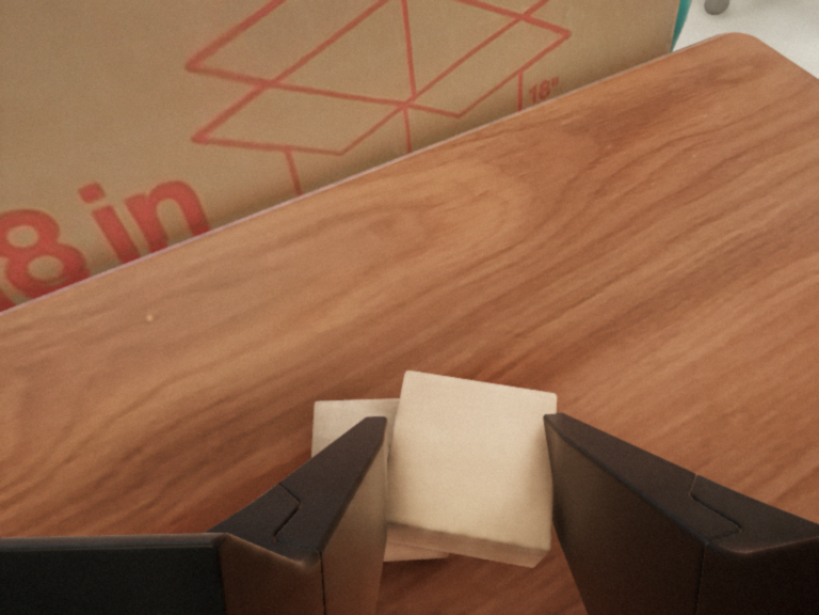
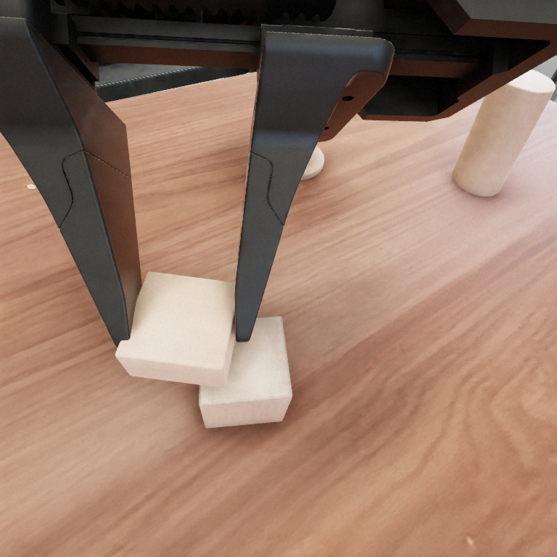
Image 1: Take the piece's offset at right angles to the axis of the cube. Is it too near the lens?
Yes

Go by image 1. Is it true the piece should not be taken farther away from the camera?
No

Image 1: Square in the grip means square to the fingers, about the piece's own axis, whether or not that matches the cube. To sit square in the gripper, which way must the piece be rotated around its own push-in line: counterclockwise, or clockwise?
It must be rotated counterclockwise, by 11 degrees.

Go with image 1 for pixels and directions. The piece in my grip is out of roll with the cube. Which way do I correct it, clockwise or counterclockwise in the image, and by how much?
Counterclockwise, by 12°.

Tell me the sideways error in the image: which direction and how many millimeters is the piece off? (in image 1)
Right, 17.6 mm

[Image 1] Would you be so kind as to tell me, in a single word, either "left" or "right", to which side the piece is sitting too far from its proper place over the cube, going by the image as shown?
right

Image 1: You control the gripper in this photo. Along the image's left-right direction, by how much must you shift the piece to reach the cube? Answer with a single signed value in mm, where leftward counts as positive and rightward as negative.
+17.6 mm
